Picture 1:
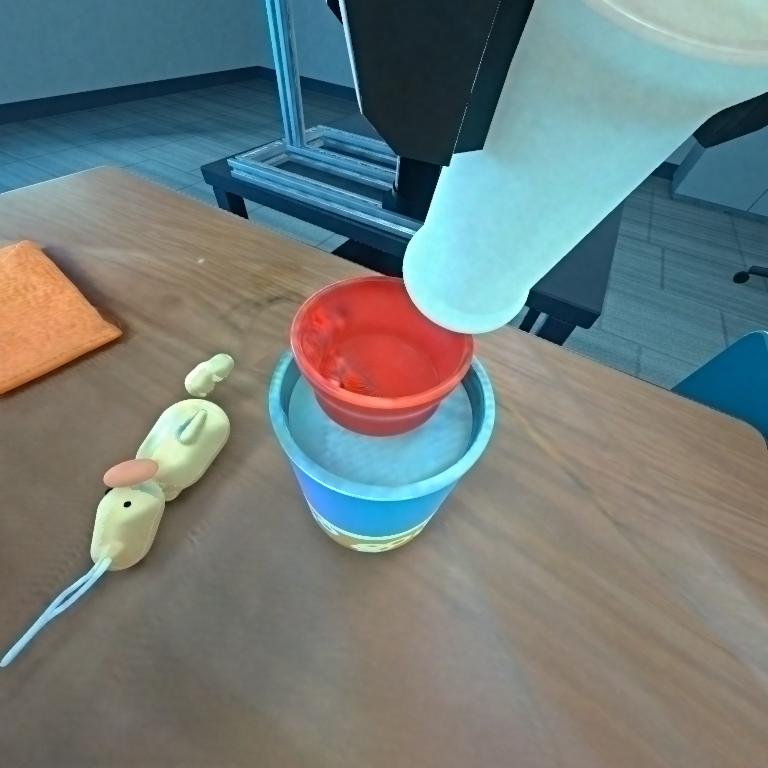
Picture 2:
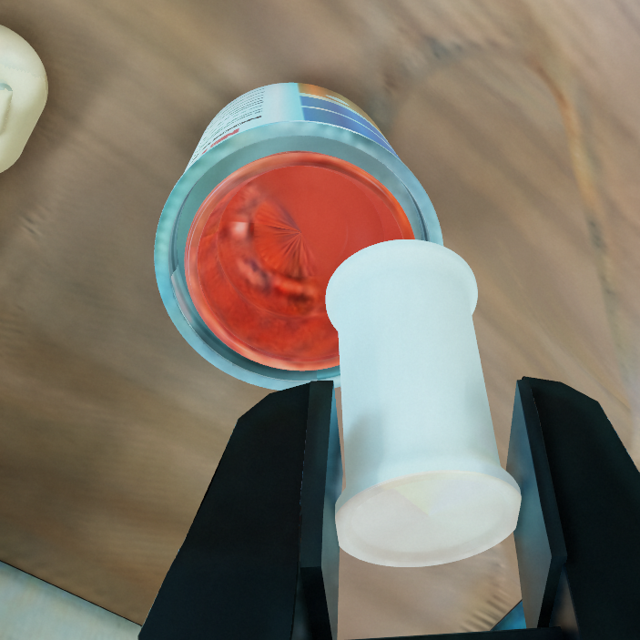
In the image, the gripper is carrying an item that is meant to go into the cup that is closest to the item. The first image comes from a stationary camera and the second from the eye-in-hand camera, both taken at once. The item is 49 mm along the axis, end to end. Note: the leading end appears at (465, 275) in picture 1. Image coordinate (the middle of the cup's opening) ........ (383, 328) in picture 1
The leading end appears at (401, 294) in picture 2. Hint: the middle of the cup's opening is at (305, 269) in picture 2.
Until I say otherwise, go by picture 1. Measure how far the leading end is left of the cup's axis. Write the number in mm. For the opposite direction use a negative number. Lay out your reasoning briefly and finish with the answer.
Leading end at (465, 275), cup at (383, 328)
Gap along the axis ≈ 14.9 mm
Pushed straight in, it lands at (449, 324)
Its miss has a component of 63.6 px right
Scale that way ≈ 3.8 px/mm
Offset = 63.6 / 3.8 = 16.7 mm
Answer: -16.7
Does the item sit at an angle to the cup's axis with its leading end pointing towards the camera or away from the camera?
Away
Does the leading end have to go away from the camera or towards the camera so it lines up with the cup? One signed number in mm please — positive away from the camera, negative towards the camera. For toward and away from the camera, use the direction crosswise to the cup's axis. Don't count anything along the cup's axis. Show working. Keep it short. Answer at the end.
Picture 1: leading end at (465, 275), cup at (383, 328)
Picture 2: leading end at (401, 294), cup at (305, 269)
Let g be the gap along the axis, d the offset away from picture 1's camera, and s the offset to the right in picture 1
s ≈ 16.8 mm
In picture 1 it looks 13.8 mm out along the axis: 0.73 g + 0.67 d - 0.09 s = 13.8
In picture 2 it looks 6.3 mm out along the axis: 0.34 g - 0.85 d + 0.41 s = 6.3
Solving: g = 14.9 mm, d = 6.6 mm
Answer: -6.6
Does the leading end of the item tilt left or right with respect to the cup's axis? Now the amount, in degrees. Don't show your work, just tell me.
Left, 7 degrees
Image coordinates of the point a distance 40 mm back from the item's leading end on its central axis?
(598, 62)
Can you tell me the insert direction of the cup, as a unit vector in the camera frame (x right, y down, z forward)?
[-0.07, 0.60, 0.80]
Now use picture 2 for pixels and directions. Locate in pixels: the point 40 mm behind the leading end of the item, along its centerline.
(423, 472)
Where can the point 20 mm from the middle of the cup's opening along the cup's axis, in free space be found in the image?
(308, 306)
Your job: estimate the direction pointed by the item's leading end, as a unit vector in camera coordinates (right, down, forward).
[-0.13, -0.74, 0.67]
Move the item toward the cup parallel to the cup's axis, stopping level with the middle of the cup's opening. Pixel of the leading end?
(391, 269)
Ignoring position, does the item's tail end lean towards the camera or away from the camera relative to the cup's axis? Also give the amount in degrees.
Away, 23 degrees
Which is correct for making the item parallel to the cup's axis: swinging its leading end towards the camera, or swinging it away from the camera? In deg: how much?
Away, 23 degrees
